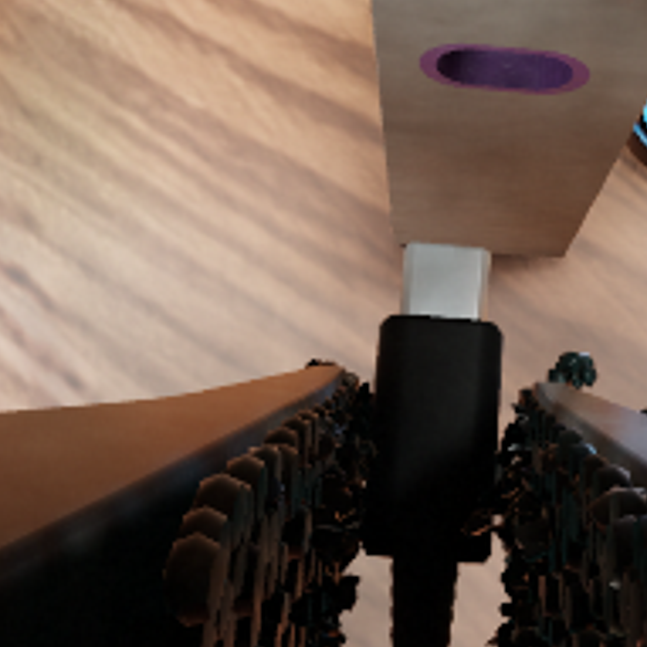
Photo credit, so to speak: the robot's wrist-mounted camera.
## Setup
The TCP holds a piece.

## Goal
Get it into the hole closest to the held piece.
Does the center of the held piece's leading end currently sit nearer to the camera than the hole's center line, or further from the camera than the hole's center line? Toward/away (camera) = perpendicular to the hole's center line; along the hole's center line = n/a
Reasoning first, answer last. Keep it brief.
Leading end at [447, 248], hole at [504, 70]
Gap along the axis ≈ 15.3 mm
Pushed straight in, it lands at [460, 102]
Its miss has a component of 35.3 px further from the camera
Scale that way ≈ 4.08 px/mm
Offset = 35.3 / 4.08 = 8.7 mm
=> further

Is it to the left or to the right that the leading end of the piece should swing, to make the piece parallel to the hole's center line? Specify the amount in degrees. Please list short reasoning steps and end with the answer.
Leading end at [447, 248]
30 mm back along its center line: [425, 561]
If it were straight, that would be at [424, 560]
The difference has a component of 1.9 px to the right
At about 11.09 px/mm, that's 1.9 / 11.09 = 0.2 mm
Its back end leans asin(0.2 / 30) = 0° that way
=> 0°

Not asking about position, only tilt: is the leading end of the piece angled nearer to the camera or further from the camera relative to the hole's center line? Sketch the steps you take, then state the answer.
If it were straight, the piece would be seen about 76° from end-on
It's seen about 72° from end-on
Its back end leans 76 - 72 = 4° nearer to the camera, so its leading end points further from the camera
=> further
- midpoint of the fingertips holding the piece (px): [433, 440]
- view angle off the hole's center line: 65°
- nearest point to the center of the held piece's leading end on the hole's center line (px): [493, 227]
